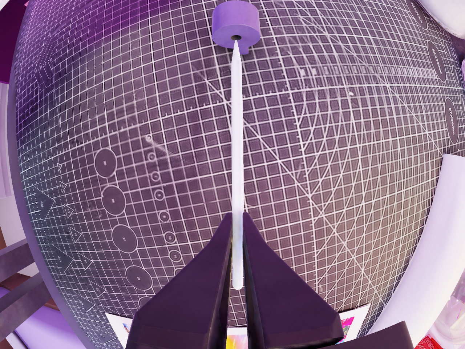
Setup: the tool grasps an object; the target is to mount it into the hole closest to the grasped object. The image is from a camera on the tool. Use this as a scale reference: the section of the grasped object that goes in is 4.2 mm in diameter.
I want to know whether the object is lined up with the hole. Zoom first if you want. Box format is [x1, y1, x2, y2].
[180, 0, 280, 100]
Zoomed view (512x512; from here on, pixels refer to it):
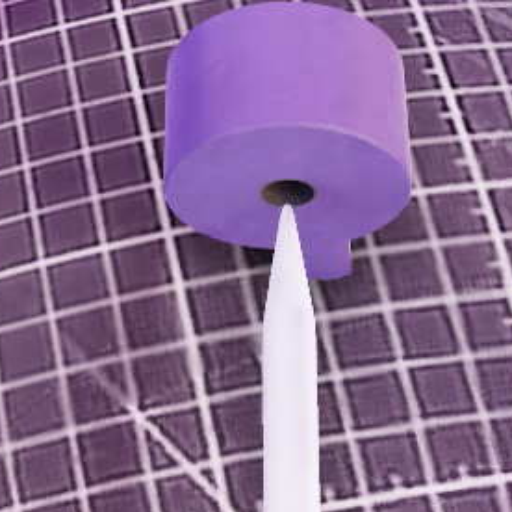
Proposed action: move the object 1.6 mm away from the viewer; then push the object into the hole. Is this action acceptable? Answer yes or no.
No. Swing the object's tail end 7° away from the viewer, pivoting on its leading end. Then make that move, and slide it straight in.
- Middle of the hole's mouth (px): [288, 193]
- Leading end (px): [287, 206]
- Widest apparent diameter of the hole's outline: 52 px
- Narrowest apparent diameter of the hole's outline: 26 px
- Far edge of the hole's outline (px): [288, 206]
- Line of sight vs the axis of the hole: 58°
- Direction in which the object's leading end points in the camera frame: [-0.01, -1.00, 0.01]
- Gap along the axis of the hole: 3.0 mm
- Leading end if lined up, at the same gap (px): [288, 212]
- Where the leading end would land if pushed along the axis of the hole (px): [286, 187]
